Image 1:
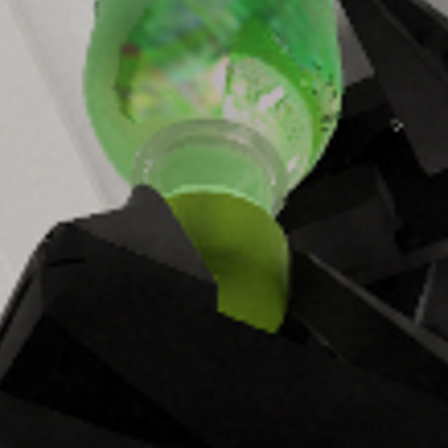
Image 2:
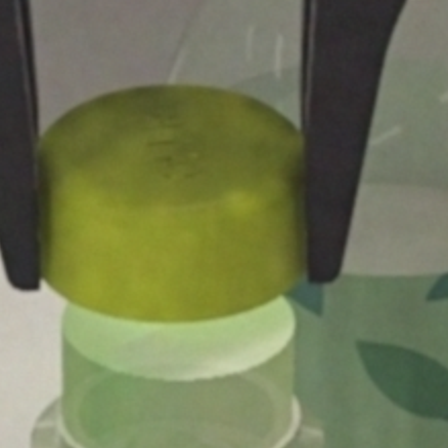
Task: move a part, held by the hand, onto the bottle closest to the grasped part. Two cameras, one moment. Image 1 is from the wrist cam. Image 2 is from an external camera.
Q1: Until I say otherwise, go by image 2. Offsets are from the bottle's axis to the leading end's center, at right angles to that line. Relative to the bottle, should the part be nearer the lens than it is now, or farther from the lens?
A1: Nearer
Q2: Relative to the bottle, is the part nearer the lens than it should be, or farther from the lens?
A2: Farther
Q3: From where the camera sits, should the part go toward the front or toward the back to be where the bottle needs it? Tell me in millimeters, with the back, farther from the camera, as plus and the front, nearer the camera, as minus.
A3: -2.0 mm
